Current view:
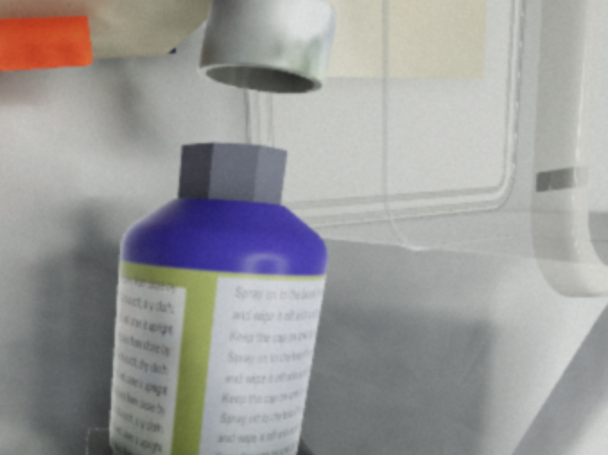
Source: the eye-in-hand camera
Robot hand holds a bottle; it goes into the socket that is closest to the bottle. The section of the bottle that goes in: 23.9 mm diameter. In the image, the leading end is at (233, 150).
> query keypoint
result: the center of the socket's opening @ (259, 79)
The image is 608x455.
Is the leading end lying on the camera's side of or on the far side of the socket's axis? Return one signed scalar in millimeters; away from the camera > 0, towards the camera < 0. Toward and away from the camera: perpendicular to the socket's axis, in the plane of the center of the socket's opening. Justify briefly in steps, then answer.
Leading end at (233, 150), socket at (259, 79)
Gap along the axis ≈ 17.8 mm
Pushed straight in, it lands at (248, 65)
Its miss has a component of 13.0 px towards the camera
Scale that way ≈ 0.93 px/mm
Offset = 13.0 / 0.93 = 14.0 mm
Answer: -14.0

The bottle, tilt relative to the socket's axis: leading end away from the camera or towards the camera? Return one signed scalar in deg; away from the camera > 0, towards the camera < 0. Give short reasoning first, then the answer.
Leading end at (233, 150)
50 mm back along its center line: (210, 357)
If it were straight, that would be at (195, 353)
The difference has a component of 1.7 px towards the camera
At about 0.93 px/mm, that's 1.7 / 0.93 = 1.8 mm
Its back end leans asin(1.8 / 50) = 2° that way, so its leading end points away from the camera
Answer: 2

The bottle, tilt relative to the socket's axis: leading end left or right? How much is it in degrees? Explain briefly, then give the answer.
Leading end at (233, 150)
50 mm back along its center line: (210, 357)
If it were straight, that would be at (195, 353)
The difference has a component of 15.7 px right
At about 3.82 px/mm, that's 15.7 / 3.82 = 4.1 mm
Its back end leans asin(4.1 / 50) = 5° that way, so its leading end points left
Answer: left, 5°

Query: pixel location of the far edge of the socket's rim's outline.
(257, 90)

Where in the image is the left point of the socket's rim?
(205, 73)

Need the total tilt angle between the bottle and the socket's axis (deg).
5°
